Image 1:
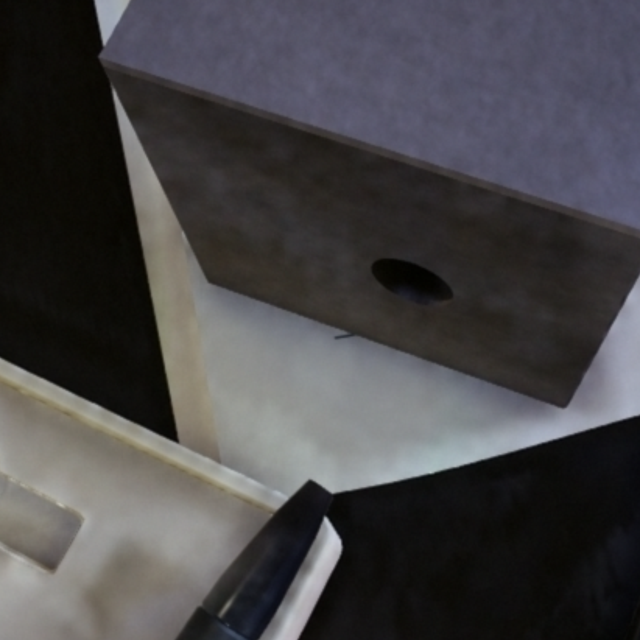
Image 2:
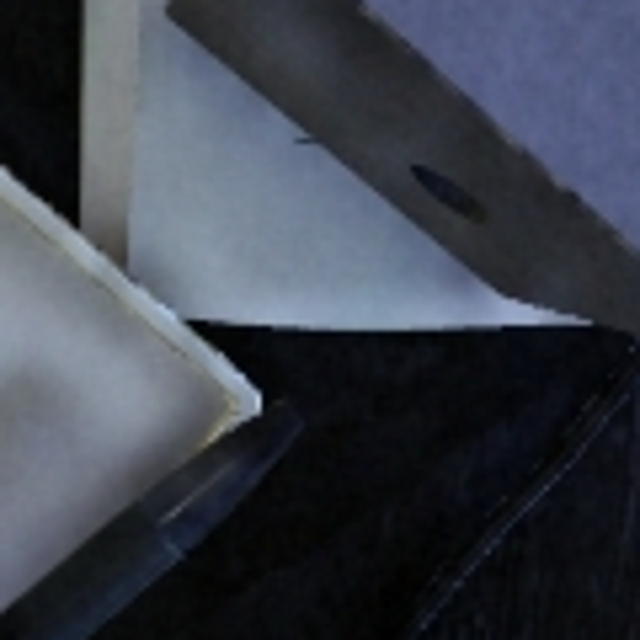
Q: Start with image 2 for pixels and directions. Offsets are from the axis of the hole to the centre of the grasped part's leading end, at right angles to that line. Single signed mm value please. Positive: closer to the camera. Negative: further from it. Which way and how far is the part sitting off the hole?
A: 1.7

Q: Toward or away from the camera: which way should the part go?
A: Away from the camera

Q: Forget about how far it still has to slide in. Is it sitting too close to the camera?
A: Yes

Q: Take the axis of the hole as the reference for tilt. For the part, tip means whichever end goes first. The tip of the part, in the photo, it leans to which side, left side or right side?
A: right

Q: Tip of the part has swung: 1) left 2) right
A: 2
